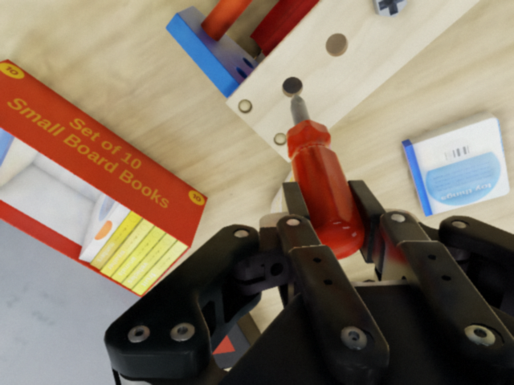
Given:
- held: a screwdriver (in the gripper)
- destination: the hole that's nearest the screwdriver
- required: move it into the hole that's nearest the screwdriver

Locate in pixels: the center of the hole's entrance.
(292, 87)
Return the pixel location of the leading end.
(295, 96)
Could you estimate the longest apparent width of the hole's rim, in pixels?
21 px
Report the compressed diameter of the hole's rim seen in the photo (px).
20 px
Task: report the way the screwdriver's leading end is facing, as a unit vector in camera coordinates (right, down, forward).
[-0.04, -0.65, 0.76]
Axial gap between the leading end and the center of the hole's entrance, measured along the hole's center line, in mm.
Unclear from this far: about 10 to 39 mm. A closer look would help.
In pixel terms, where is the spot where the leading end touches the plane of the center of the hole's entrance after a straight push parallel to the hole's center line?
(294, 87)
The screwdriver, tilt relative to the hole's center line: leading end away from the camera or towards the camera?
towards
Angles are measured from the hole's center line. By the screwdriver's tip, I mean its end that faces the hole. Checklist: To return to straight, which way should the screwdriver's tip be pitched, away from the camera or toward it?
The tip should be pitched 9° away from the camera.
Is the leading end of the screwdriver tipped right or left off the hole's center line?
left
